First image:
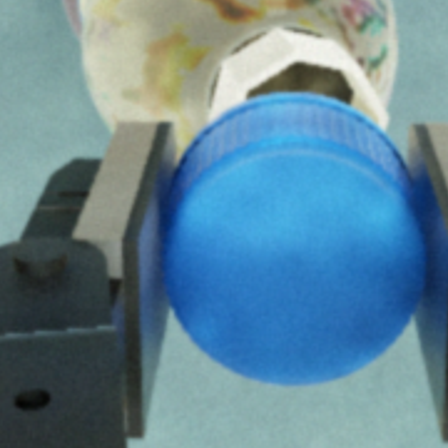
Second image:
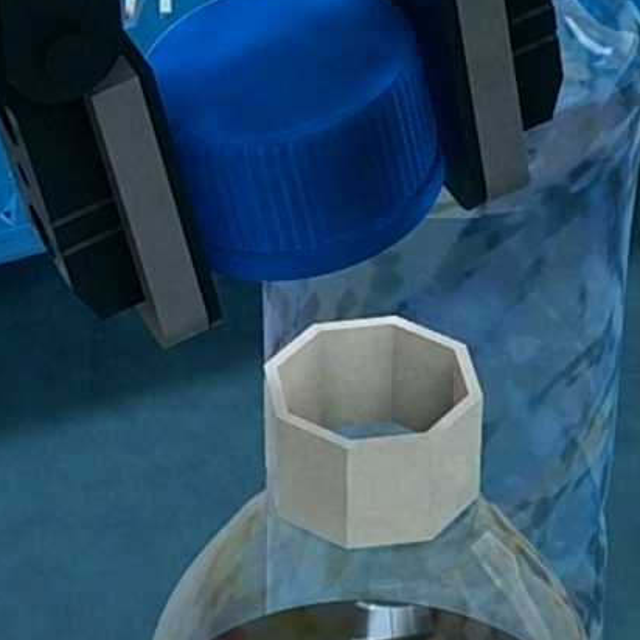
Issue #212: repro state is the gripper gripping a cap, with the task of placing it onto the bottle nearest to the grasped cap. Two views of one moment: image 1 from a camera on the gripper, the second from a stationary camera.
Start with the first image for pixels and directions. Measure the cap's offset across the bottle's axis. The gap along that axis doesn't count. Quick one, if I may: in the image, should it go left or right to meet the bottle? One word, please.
right
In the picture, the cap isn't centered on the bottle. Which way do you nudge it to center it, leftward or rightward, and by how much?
Rightward, 8 mm
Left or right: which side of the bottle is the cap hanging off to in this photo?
left
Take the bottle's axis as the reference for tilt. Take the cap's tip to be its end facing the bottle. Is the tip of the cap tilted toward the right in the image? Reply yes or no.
yes
